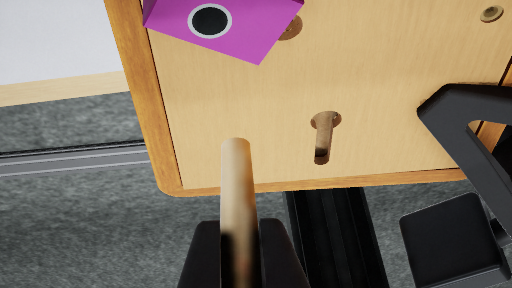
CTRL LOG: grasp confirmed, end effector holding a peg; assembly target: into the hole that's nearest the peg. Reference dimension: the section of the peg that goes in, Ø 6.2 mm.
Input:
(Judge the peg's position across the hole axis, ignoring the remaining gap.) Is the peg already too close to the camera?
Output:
No
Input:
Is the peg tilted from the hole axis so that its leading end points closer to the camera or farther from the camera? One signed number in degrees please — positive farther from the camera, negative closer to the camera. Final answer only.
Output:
-3
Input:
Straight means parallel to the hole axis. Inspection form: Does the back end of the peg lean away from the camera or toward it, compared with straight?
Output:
The back end leans 3° away from the camera.
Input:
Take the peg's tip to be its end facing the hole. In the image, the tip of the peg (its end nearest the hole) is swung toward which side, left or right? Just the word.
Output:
right
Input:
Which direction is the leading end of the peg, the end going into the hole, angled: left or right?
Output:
right
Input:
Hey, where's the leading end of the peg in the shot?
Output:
(235, 145)
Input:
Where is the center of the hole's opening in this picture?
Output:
(209, 21)
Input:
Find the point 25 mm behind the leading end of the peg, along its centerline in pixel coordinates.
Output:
(241, 281)
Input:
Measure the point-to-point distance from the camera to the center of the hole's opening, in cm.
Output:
11.8 cm
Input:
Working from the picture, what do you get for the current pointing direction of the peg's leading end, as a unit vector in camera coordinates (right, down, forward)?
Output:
[-0.05, -0.81, 0.58]
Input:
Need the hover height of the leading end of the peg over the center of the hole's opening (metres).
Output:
0.0268 m
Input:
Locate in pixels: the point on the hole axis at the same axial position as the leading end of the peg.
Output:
(219, 126)
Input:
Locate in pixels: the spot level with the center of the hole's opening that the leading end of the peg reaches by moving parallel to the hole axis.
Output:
(224, 42)
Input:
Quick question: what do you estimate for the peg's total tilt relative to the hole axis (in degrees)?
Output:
4°
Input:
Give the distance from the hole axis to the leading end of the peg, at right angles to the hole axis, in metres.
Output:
0.0063 m
